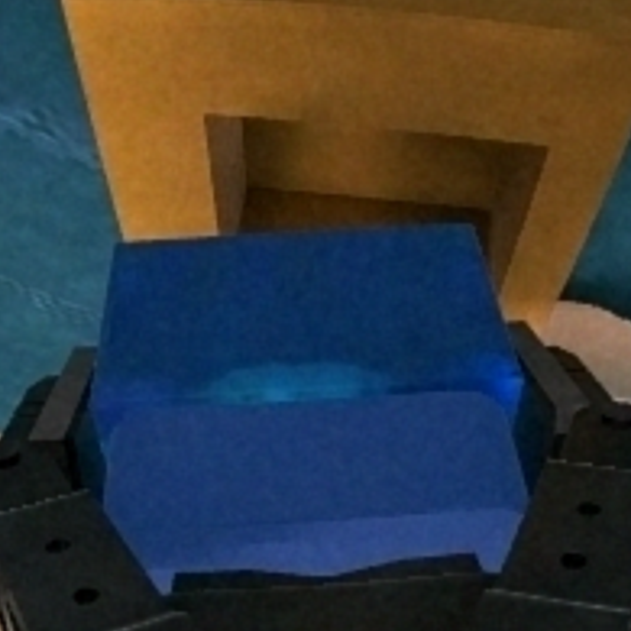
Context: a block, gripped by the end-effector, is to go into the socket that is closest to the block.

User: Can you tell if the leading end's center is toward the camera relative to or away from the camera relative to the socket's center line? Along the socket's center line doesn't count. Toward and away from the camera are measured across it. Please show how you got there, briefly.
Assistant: Leading end at (299, 362), socket at (366, 229)
Gap along the axis ≈ 36.4 mm
Pushed straight in, it lands at (318, 211)
Its miss has a component of 13.3 px toward the camera
Scale that way ≈ 2.71 px/mm
Offset = 13.3 / 2.71 = 4.9 mm
Answer: Toward

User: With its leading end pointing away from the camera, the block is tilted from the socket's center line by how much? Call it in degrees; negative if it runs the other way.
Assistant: 19

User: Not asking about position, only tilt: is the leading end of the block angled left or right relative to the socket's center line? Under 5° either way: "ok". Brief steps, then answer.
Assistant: Leading end at (299, 362)
30 mm back along its center line: (309, 487)
If it were straight, that would be at (280, 511)
The difference has a component of 26.4 px right
At about 5.75 px/mm, that's 26.4 / 5.75 = 4.6 mm
Its rear end leans asin(4.6 / 30) = 9° that way, so its leading end points left
Answer: Left

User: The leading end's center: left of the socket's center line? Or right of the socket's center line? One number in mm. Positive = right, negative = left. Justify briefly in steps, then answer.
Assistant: Leading end at (299, 362), socket at (366, 229)
Gap along the axis ≈ 36.4 mm
Pushed straight in, it lands at (318, 211)
Its miss has a component of 49.7 px left
Scale that way ≈ 4.64 px/mm
Offset = 49.7 / 4.64 = 10.7 mm
Answer: -10.7

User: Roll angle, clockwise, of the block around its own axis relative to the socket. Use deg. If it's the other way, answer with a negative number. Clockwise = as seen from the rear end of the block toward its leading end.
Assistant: -2

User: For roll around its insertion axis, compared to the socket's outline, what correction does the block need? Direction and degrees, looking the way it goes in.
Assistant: Clockwise 2°
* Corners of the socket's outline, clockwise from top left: (203, 112), (550, 146), (490, 320), (226, 294)
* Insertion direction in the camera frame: [0.10, -0.84, 0.53]
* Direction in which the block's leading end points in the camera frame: [-0.07, -0.64, 0.77]
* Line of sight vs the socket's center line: 55°
